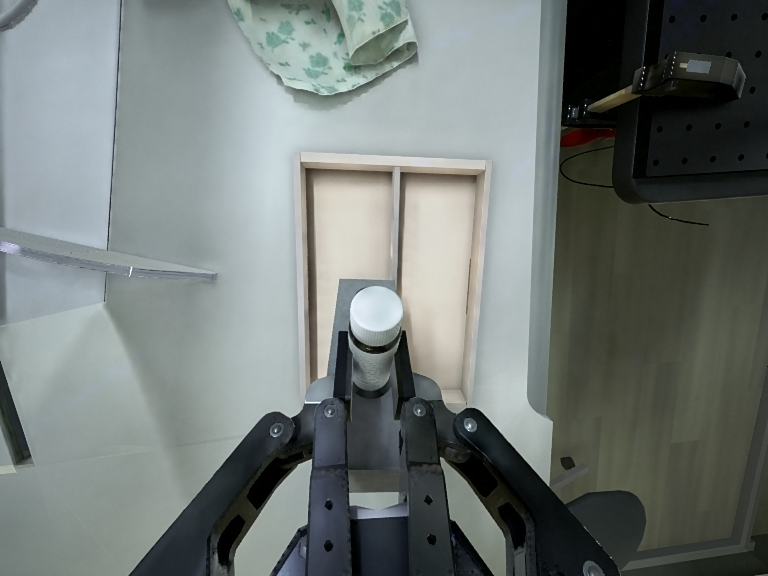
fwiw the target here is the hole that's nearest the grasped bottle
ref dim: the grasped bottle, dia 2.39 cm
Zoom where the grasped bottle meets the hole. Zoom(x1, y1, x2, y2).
zoom(280, 210, 510, 440)
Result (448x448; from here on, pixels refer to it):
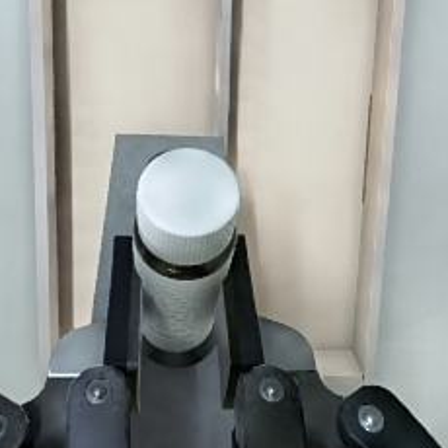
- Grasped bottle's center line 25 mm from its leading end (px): (179, 286)
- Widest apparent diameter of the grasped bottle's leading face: 74 px
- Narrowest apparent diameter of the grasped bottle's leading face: 73 px
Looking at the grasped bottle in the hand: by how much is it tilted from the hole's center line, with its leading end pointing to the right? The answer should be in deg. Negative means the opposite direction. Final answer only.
-1
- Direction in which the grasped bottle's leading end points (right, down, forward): [-0.07, 0.57, 0.82]
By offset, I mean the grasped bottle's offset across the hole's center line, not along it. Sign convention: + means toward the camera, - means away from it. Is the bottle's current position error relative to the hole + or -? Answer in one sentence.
The error is -.
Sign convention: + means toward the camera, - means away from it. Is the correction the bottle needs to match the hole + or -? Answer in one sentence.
The correction is +.
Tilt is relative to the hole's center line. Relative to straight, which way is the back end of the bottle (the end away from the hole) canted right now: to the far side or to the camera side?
Camera side
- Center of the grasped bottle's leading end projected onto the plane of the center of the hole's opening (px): (175, 322)
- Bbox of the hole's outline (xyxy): [134, 291, 219, 368]
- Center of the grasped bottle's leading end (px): (175, 315)
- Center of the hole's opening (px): (177, 327)
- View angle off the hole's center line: 30°
